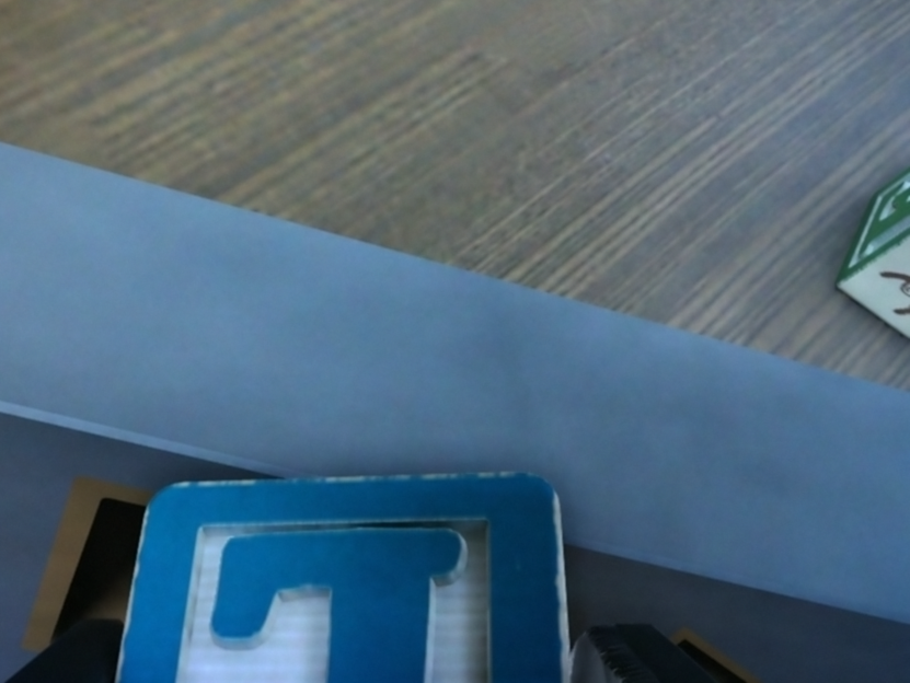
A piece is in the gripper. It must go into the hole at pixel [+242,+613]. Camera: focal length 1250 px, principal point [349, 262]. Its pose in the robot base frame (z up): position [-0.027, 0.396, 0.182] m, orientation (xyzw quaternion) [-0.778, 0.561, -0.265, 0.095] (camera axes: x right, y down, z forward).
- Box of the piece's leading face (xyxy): [152, 467, 565, 640]
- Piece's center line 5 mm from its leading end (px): [374, 623]
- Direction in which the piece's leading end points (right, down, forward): [0.06, -0.77, 0.63]
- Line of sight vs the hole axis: 65°
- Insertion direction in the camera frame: [0.07, -0.75, 0.66]
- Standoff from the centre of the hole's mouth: 2.2 mm
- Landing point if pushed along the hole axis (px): [378, 540]

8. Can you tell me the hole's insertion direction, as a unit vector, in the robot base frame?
[0.98, 0.10, -0.20]

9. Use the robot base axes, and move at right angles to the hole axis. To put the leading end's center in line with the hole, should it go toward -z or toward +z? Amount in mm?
18.2 mm -z

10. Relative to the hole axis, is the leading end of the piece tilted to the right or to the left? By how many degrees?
1° left

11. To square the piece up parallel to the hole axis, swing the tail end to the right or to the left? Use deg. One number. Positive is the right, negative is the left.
-1

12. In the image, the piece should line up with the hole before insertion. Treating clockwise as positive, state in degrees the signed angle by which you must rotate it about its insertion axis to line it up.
+27°

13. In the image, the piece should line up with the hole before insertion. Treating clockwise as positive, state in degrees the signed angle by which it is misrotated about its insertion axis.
-27°

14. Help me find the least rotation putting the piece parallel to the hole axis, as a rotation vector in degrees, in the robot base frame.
[0, 1, -1]

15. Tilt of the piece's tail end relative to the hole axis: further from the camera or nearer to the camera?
Further

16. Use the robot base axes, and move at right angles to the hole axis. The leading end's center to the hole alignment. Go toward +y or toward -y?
+y

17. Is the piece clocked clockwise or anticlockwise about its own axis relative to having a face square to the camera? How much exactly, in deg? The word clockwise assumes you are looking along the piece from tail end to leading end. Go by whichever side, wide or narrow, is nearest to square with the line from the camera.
10° anticlockwise

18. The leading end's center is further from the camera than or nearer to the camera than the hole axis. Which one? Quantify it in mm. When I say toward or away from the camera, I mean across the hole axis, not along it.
16.2 mm nearer

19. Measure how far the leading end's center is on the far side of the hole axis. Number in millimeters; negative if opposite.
-16.2

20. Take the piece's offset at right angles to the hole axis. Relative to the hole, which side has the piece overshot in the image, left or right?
Right
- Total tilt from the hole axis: 2°
